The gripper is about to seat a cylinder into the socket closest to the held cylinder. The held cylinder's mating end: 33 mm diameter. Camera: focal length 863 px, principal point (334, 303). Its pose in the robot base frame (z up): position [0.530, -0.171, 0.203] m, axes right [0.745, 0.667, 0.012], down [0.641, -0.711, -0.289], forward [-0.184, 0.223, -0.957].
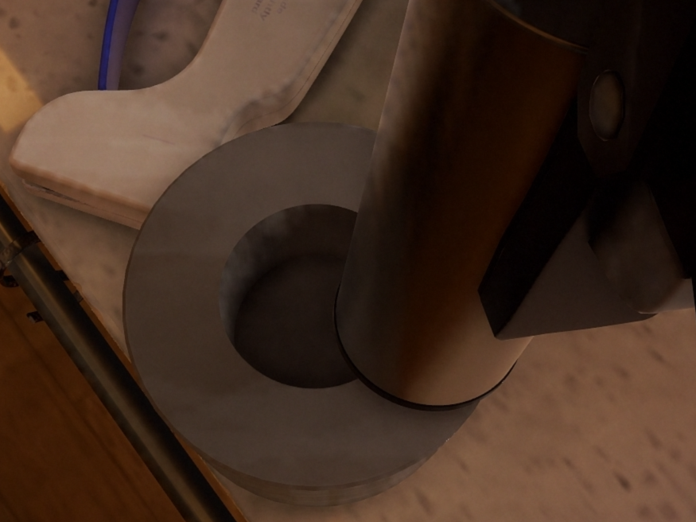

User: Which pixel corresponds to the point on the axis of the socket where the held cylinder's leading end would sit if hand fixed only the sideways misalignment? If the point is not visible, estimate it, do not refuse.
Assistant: (314, 270)
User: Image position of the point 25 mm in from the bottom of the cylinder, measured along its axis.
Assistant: (461, 246)
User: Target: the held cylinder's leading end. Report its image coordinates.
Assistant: (427, 321)
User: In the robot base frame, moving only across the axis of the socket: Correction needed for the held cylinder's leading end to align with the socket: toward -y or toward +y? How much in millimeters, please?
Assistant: -y, 6 mm
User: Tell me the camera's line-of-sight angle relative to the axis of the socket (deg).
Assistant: 17 deg
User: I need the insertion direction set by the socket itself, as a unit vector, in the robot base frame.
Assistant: [0.00, 0.00, -1.00]
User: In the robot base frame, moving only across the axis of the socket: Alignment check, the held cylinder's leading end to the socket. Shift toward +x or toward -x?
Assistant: -x
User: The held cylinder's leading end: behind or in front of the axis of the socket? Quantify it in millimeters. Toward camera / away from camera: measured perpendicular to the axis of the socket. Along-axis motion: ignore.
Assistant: in front, 6 mm
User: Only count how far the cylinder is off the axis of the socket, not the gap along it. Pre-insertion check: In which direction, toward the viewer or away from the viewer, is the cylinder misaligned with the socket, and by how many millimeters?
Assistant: Toward the viewer, 6 mm
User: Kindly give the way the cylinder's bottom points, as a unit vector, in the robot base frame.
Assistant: [0.05, -0.20, -0.98]
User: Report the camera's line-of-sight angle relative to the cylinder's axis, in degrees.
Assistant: 29 deg
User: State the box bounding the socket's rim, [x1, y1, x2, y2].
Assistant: [219, 203, 412, 388]
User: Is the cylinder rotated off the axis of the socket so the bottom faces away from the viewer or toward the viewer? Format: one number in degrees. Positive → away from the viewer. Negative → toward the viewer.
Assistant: -12
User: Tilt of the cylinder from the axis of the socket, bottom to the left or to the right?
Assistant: left
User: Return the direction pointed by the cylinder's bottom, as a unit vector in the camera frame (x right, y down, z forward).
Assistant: [-0.11, 0.46, 0.88]
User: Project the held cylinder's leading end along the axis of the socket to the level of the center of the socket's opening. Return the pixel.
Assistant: (419, 340)
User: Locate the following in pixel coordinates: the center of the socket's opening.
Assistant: (315, 293)
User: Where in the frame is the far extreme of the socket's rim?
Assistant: (332, 204)
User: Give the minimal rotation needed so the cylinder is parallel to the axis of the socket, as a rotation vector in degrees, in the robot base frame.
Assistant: [12, 3, 0]
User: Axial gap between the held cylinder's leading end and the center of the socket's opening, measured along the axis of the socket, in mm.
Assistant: 13 mm
